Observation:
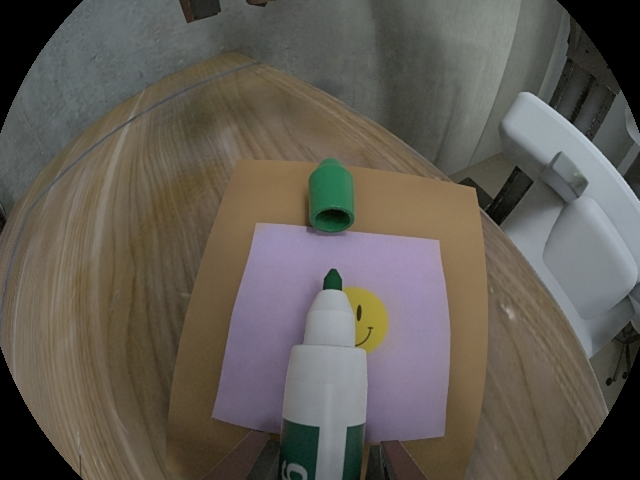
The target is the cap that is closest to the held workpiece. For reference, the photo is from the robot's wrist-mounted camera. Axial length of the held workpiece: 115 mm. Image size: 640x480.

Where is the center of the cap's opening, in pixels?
(332, 220)
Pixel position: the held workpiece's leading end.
(333, 269)
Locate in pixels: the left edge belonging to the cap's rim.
(314, 221)
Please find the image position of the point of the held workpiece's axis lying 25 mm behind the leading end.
(327, 366)
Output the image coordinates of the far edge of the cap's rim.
(332, 230)
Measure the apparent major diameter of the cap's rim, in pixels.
36
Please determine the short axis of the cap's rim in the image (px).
21
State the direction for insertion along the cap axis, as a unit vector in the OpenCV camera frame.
[0.00, -0.85, 0.52]
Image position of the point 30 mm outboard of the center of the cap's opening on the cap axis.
(334, 306)
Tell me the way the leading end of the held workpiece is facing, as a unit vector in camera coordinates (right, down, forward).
[0.07, -0.83, 0.56]
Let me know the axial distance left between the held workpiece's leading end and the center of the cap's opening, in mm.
22.5
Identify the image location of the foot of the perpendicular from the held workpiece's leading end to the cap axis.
(334, 281)
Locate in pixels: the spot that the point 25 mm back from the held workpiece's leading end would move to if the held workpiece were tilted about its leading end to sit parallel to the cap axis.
(335, 366)
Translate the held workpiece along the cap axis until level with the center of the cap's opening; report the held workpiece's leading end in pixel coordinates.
(331, 204)
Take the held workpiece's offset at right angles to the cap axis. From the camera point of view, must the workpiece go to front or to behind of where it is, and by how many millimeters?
To behind, 9.1 mm
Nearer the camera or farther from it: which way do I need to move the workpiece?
Farther from it.
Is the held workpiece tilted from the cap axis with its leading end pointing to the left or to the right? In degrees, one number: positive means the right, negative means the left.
+4
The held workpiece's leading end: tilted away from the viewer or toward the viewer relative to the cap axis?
Away
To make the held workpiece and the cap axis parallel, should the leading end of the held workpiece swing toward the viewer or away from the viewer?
Toward
